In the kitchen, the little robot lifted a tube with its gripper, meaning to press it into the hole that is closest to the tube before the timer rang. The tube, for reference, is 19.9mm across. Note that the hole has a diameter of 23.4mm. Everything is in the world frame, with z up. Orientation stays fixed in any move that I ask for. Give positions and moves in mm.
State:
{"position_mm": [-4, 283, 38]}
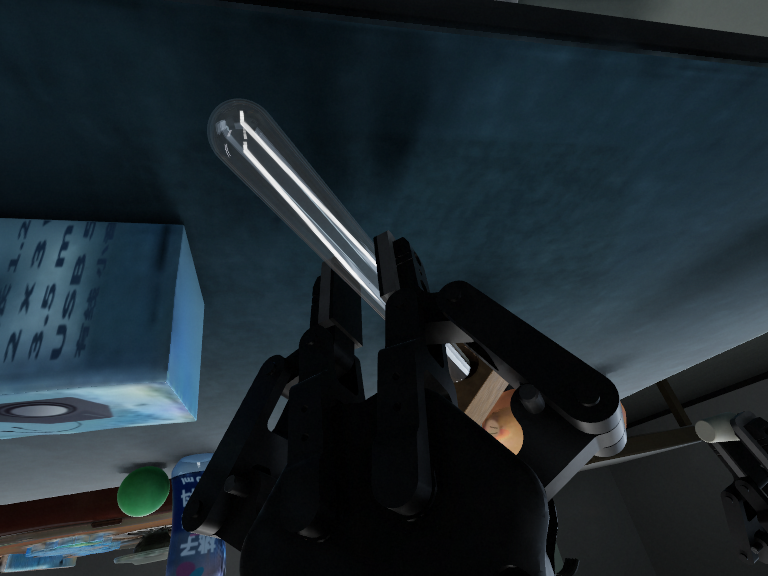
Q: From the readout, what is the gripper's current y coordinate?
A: 283
